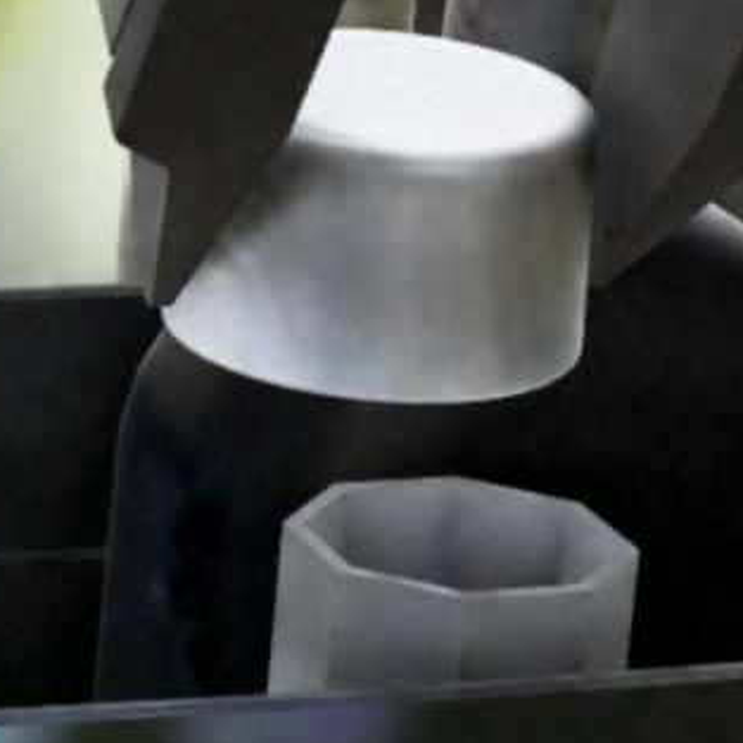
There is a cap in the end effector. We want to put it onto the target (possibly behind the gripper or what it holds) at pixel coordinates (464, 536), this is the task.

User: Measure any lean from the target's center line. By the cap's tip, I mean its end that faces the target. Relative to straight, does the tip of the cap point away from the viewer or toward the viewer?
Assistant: away

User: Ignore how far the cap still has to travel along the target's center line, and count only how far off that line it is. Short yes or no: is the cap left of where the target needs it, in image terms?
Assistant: Yes

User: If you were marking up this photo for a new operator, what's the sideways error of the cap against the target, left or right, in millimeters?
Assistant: Left, 8.5 mm

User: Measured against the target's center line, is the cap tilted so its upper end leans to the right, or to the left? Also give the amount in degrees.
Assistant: 0°

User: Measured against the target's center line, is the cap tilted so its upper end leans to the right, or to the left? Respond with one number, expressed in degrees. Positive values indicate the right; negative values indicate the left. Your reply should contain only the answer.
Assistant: 0

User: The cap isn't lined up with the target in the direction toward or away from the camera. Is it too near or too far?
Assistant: Too near
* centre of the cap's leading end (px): (372, 330)
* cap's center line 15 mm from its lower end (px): (388, 141)
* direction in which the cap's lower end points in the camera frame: [-0.08, 0.93, 0.35]
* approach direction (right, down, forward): [-0.09, 0.94, 0.32]
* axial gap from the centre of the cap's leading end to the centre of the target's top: 17.1 mm
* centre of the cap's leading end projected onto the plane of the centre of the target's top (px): (352, 541)
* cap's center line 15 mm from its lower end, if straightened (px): (390, 140)
